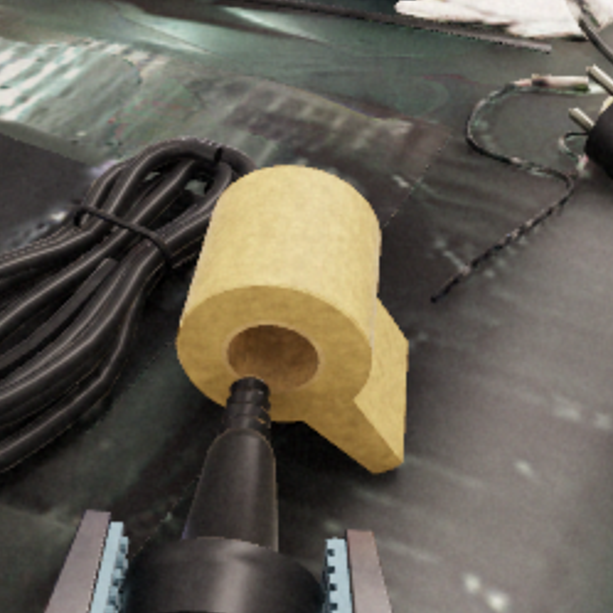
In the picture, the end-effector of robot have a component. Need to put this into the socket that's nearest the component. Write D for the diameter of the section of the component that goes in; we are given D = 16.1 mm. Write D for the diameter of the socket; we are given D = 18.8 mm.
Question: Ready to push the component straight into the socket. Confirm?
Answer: No. Swing the component's tail end 3° left and 3° away from the camera, pivoting on its leading end. Move the component 3 mm right and 6 mm towards the camera. Then slide it straight in.
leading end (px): (251, 381)
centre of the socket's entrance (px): (272, 358)
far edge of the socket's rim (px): (266, 388)
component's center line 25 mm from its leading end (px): (239, 474)
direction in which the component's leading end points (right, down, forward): [0.10, -0.56, 0.83]
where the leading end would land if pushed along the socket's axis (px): (252, 374)
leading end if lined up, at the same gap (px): (271, 365)
